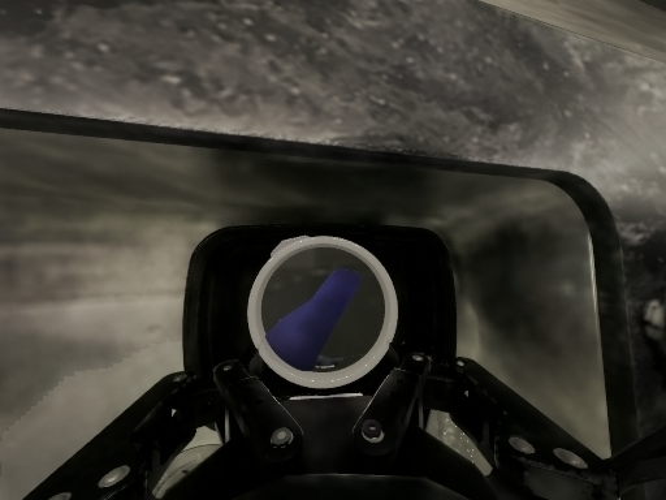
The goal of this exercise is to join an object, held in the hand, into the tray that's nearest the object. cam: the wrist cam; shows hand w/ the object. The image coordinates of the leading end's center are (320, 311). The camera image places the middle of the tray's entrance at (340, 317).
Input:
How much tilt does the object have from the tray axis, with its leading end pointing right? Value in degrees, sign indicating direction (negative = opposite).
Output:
11
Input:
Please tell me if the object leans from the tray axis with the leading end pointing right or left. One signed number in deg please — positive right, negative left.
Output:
11
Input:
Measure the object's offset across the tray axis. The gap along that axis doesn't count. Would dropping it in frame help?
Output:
Yes
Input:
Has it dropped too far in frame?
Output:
No
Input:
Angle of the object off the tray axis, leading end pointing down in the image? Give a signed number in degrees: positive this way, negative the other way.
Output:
-1
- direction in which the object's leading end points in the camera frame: [-0.04, 0.05, 1.00]
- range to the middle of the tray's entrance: 18.3 cm
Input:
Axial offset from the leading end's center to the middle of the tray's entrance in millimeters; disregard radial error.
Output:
Hard to tell at this size: probably 28 to 48 mm. A closer look would help.
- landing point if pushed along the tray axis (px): (313, 302)
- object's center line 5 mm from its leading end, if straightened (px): (322, 312)
